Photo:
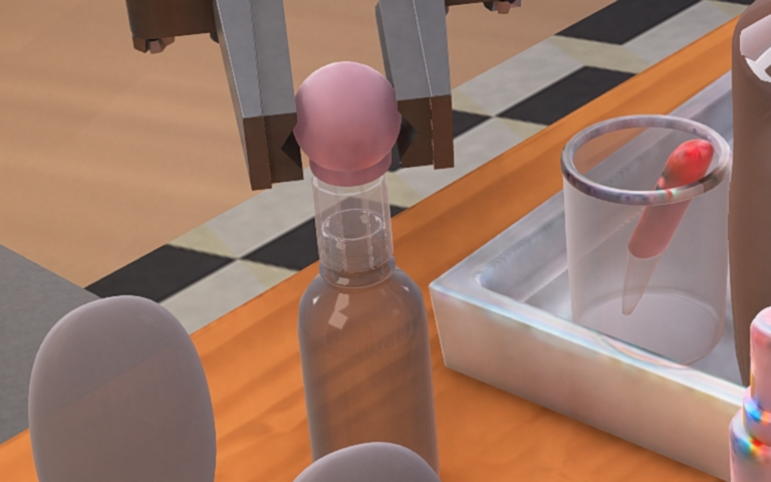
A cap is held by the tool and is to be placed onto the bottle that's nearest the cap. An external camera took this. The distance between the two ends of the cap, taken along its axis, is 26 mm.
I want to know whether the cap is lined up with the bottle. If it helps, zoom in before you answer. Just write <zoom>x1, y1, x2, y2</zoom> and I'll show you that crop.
<zoom>240, 0, 490, 250</zoom>
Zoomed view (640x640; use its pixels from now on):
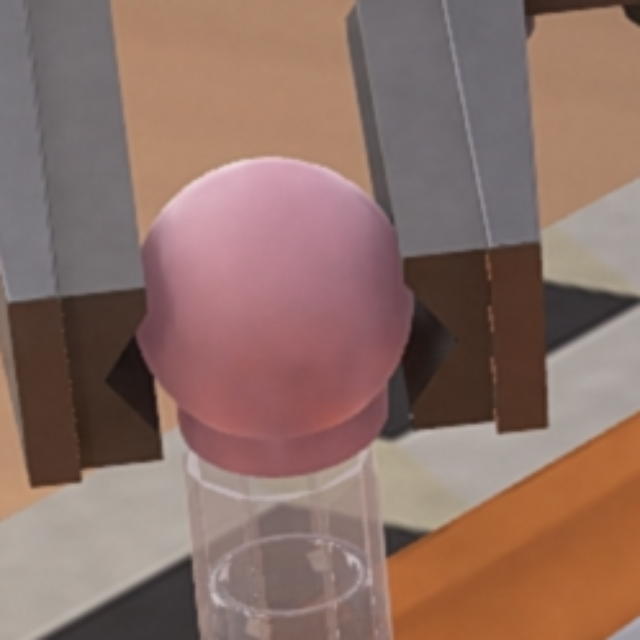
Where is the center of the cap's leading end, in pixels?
[283, 414]
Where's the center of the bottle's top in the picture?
[278, 454]
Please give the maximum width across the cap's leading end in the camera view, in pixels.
211 px
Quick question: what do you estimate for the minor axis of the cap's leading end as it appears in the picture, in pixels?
127 px
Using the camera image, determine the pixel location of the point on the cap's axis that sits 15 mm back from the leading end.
[270, 281]
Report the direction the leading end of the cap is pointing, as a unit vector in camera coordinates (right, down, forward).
[0.07, 0.77, 0.63]
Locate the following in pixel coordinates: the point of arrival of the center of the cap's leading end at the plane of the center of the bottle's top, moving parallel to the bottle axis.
[287, 453]
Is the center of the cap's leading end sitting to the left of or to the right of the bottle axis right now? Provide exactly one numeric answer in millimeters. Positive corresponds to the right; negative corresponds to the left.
1
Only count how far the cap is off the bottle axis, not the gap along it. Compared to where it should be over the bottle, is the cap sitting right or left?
right
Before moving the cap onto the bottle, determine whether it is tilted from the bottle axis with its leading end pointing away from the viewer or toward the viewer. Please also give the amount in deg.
Away, 8°
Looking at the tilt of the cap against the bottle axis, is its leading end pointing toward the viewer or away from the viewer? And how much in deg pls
Away, 8°
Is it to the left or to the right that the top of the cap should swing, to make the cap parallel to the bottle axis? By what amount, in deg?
0°
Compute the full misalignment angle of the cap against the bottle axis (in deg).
8°
